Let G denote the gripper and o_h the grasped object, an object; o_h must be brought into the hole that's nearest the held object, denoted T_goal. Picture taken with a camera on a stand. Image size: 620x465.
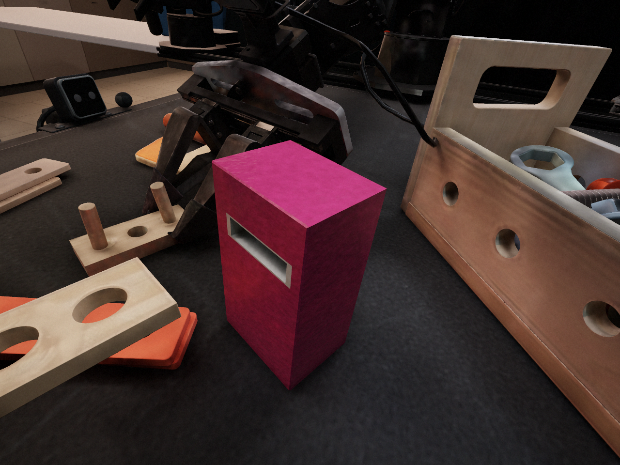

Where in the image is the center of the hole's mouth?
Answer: (256, 248)
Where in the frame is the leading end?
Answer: (158, 284)
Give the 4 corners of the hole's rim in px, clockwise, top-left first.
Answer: (229, 217), (286, 263), (285, 283), (231, 236)
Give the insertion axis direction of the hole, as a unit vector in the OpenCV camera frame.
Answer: [0.71, -0.37, 0.60]
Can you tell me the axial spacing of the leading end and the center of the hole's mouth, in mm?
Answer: 33.9 mm
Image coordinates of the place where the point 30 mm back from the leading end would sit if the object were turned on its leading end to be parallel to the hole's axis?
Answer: (29, 343)
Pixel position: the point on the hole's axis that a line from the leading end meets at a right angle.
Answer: (162, 294)
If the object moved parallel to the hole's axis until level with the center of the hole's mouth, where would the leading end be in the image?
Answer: (254, 239)
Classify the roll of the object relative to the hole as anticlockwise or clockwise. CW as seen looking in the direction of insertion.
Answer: anticlockwise
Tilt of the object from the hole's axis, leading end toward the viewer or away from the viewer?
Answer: toward
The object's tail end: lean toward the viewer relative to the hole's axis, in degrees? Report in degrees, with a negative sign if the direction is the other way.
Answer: -2.2
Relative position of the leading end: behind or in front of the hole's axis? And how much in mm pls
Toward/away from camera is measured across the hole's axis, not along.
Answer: in front, 1.8 mm
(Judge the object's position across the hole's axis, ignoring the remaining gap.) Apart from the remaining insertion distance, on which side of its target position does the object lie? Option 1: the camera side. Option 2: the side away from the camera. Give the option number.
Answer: 1
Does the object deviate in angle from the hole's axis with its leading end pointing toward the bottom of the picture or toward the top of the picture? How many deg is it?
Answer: up, 0.9°
